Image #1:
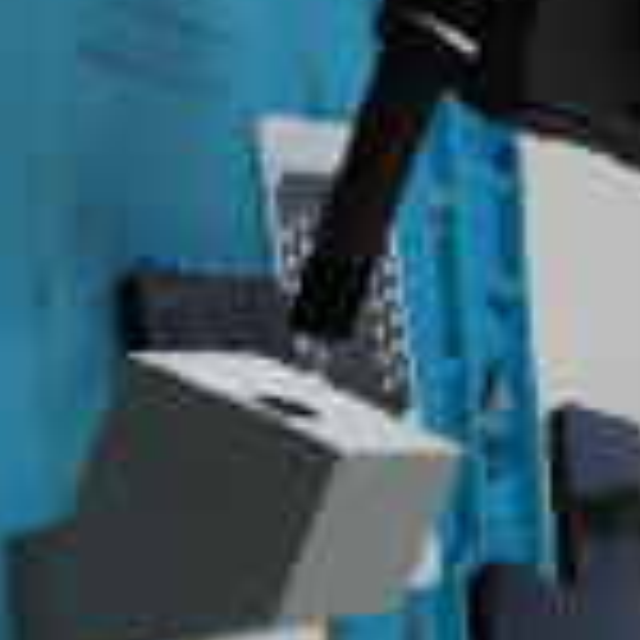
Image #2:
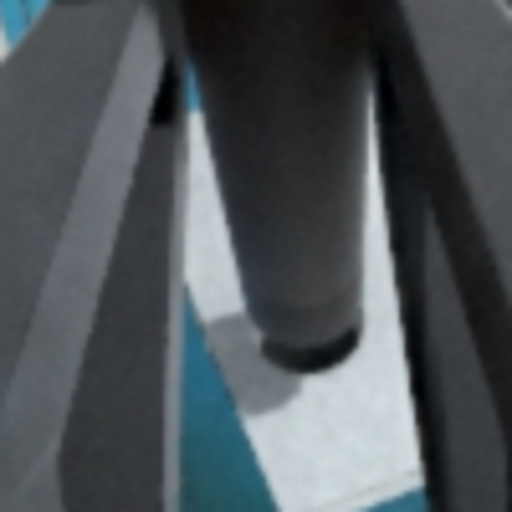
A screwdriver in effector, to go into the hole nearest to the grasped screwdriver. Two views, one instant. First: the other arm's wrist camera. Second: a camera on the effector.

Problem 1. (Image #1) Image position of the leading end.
[317, 335]
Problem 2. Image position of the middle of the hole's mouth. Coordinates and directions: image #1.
[287, 406]
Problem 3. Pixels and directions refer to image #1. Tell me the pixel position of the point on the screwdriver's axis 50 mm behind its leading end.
[386, 142]
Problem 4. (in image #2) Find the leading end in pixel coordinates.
[303, 295]
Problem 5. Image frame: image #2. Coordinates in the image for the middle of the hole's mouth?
[306, 320]
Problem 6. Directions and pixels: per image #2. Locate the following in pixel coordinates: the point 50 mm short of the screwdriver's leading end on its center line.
[289, 140]
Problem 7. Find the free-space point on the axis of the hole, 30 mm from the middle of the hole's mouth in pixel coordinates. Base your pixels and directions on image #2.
[301, 274]
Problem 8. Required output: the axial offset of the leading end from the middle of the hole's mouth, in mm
19.1 mm
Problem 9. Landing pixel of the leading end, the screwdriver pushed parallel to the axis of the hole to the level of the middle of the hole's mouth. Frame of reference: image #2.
[307, 322]
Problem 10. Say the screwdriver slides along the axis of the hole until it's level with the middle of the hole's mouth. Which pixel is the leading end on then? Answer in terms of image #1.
[288, 407]
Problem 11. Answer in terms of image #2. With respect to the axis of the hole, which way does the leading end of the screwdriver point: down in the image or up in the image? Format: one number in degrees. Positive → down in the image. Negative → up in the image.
+7
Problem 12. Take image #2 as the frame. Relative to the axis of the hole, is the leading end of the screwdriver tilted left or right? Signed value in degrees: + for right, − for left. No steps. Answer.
0
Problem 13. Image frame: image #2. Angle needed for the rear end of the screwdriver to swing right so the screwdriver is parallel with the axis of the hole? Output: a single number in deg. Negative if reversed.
0
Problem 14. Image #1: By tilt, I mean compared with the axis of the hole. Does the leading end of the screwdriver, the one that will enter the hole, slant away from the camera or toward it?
toward
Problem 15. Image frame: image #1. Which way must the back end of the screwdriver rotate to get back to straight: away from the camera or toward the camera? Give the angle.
Toward the camera, 5°
